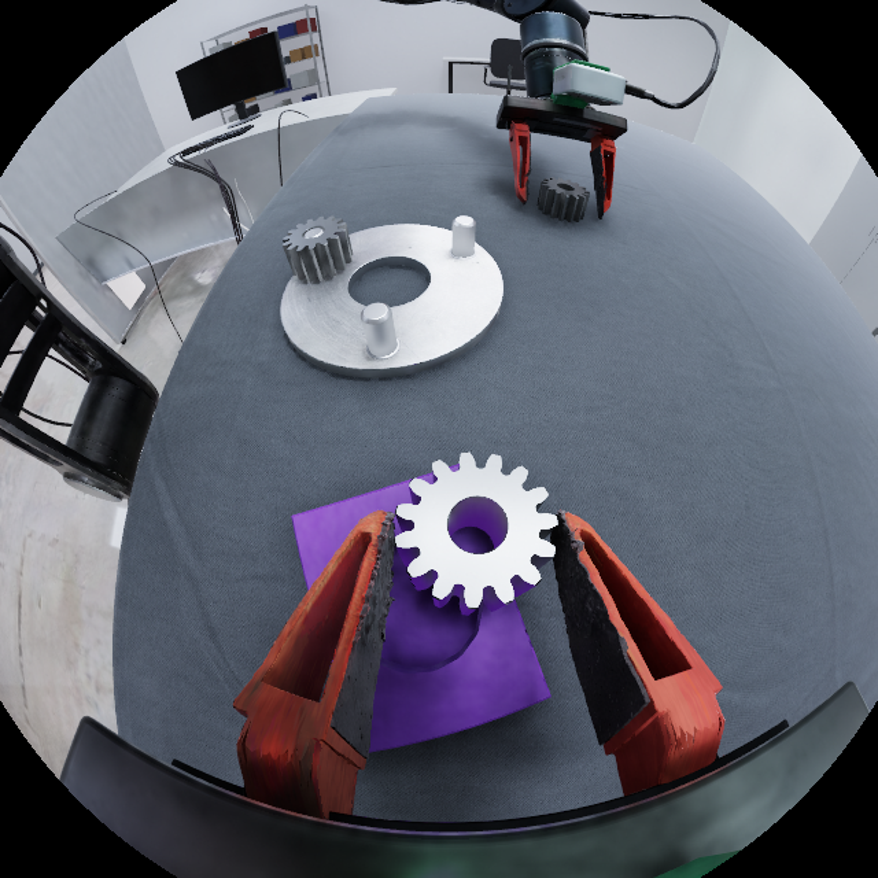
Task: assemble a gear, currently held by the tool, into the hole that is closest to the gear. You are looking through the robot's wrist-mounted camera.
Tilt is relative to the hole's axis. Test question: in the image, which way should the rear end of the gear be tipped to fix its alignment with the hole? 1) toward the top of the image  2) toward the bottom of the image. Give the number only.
2

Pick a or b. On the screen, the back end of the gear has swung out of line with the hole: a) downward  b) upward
b

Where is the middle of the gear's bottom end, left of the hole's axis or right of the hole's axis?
Right

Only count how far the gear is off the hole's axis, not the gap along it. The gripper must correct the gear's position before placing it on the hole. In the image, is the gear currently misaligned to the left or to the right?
To the right

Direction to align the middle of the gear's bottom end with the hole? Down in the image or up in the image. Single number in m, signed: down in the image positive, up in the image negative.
0.0187

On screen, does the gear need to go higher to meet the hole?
No

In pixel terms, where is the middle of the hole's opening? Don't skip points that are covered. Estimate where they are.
(411, 606)

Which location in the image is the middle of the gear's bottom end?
(470, 549)

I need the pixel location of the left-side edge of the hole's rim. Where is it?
(343, 603)

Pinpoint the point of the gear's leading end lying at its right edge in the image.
(535, 546)

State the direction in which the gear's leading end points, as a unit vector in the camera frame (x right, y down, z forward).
[0.01, 0.53, 0.85]

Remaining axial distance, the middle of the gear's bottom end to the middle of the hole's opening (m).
Hard to tell from nearly end-on: about 0.0020 to 0.0150 m. A look from the side would settle it.

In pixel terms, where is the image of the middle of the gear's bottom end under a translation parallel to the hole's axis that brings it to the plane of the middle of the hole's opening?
(469, 551)

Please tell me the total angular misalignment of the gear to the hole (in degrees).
7
